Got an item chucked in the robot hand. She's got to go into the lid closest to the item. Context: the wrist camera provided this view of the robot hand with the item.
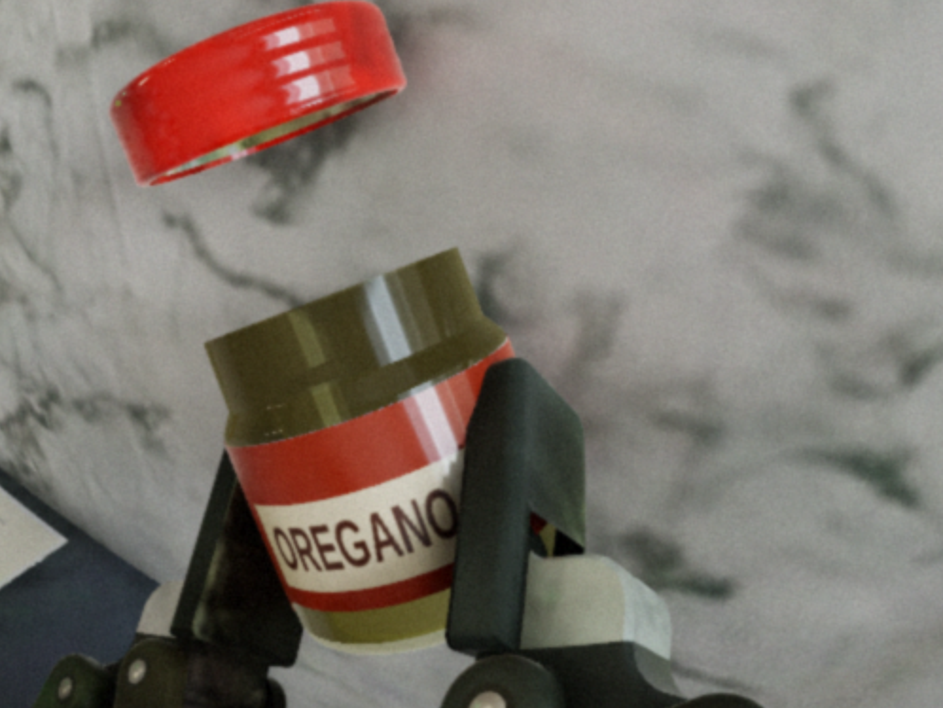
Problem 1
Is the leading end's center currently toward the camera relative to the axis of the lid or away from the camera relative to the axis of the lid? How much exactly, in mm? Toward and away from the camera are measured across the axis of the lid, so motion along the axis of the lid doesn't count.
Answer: Unclear from this view: probably between 12.0 mm toward and 6.0 mm away. A closer look or another angle would help.
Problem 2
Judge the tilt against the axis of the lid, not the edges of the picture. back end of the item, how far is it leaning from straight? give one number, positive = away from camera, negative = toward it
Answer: -11°
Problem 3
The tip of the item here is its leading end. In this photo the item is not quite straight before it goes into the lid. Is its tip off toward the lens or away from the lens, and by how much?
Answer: Away from the lens, 11°
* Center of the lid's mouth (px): [273, 137]
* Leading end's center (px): [330, 295]
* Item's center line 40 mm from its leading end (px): [421, 536]
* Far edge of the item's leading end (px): [331, 297]
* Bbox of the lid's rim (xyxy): [149, 88, 398, 184]
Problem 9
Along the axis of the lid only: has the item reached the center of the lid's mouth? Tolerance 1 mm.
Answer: No
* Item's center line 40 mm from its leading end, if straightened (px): [414, 518]
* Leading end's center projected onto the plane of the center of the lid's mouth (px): [269, 136]
